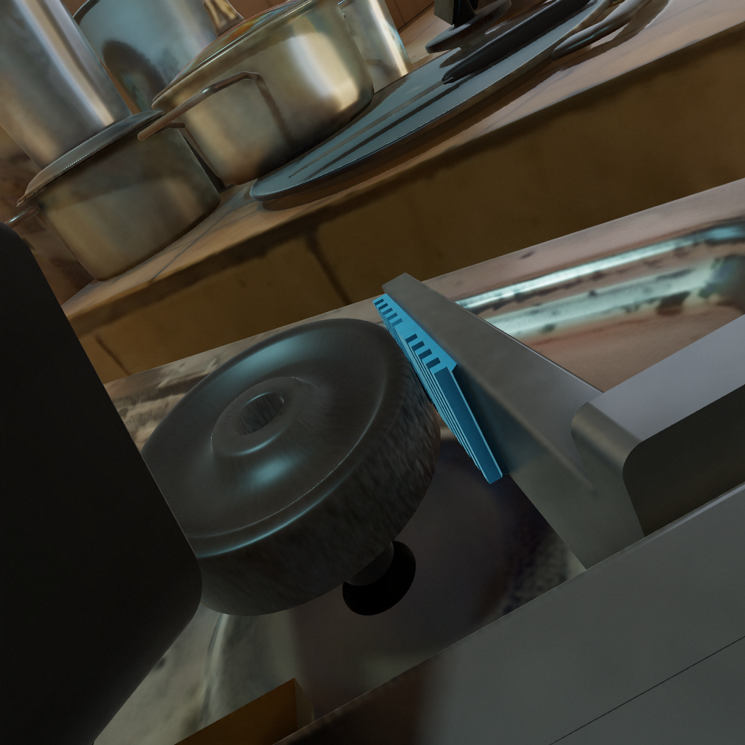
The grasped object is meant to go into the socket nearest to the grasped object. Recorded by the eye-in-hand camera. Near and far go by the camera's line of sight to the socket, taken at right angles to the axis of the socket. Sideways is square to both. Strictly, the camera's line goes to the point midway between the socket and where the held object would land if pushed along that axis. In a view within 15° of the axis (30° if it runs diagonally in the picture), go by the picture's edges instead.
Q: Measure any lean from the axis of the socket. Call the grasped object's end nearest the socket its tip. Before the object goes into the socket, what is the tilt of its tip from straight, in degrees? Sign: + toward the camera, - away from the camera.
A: -5°
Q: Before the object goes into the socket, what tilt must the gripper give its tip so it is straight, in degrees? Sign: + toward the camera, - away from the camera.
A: +5°
